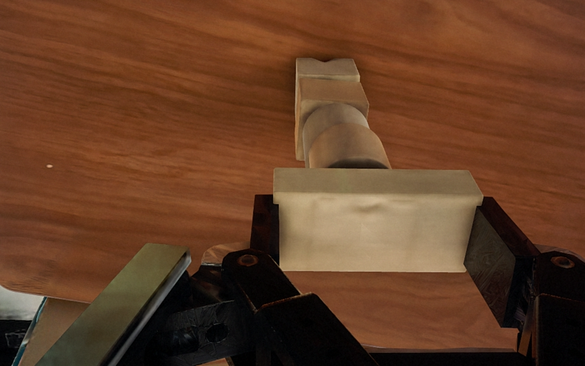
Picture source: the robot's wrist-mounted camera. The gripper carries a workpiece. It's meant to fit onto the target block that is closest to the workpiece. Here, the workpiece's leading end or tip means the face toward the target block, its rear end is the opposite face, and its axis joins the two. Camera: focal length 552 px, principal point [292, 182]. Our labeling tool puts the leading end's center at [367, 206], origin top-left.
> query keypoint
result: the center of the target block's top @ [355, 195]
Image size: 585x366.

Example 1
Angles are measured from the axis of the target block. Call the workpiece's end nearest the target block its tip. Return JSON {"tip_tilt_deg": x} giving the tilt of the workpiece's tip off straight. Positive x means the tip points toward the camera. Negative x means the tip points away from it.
{"tip_tilt_deg": 3}

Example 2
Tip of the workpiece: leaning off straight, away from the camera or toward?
Toward
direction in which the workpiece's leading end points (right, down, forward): [-0.01, -0.51, 0.86]
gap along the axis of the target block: 8 mm
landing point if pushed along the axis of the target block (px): [364, 194]
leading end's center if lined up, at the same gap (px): [358, 208]
